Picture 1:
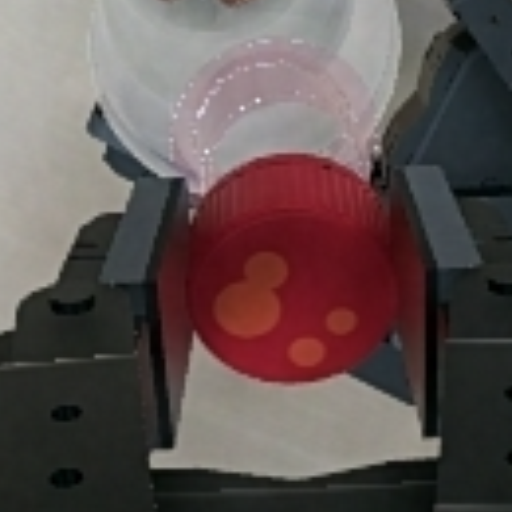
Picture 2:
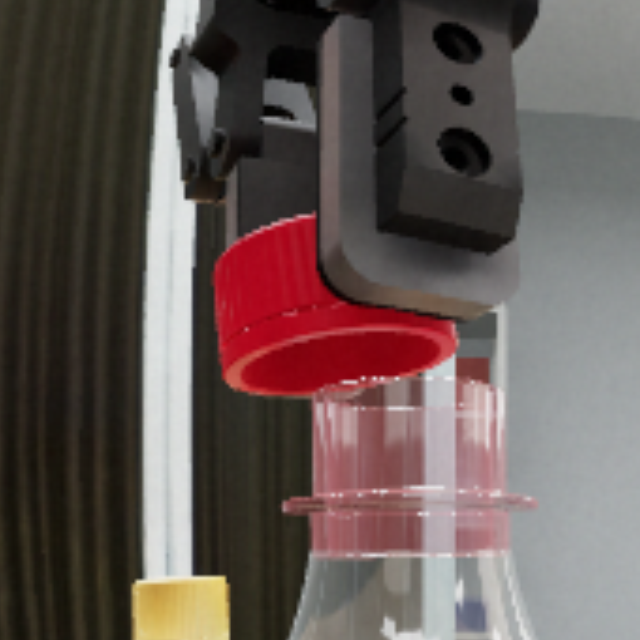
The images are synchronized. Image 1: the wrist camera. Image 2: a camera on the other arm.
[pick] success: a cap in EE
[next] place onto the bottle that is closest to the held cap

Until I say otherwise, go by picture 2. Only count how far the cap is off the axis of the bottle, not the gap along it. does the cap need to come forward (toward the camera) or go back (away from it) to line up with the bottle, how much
back, 3.9 mm
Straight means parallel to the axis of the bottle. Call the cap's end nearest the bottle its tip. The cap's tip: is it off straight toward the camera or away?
Toward, by 3°.
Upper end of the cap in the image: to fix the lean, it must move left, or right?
right
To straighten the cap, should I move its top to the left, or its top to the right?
Top to the right
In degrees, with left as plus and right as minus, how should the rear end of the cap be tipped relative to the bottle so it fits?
-7°
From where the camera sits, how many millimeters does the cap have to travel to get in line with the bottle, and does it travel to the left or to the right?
8.6 mm, to the right
